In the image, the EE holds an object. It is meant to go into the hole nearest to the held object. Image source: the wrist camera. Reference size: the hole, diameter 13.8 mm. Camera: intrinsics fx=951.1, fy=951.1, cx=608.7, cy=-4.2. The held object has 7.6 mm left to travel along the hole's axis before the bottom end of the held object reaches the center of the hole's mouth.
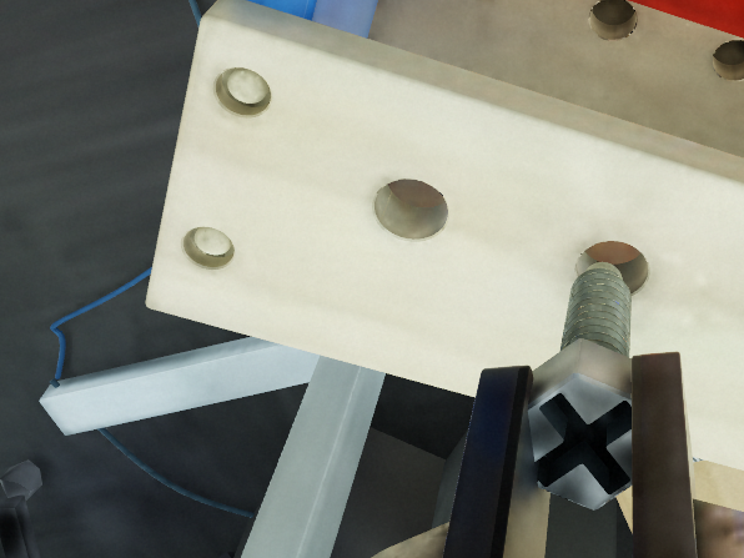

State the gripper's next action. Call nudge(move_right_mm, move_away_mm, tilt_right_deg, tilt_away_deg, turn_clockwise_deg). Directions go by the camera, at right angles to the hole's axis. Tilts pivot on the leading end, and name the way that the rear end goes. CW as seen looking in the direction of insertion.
nudge(1.8, 4.5, 2, 17, 0)
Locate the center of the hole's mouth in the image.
[612, 270]
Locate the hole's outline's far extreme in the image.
[611, 298]
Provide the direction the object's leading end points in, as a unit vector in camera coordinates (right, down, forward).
[0.04, -0.13, 0.99]
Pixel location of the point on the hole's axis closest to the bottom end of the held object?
[611, 298]
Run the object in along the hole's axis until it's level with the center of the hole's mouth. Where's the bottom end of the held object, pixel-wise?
[603, 252]
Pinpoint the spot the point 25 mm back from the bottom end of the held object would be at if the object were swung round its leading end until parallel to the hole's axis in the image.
[598, 386]
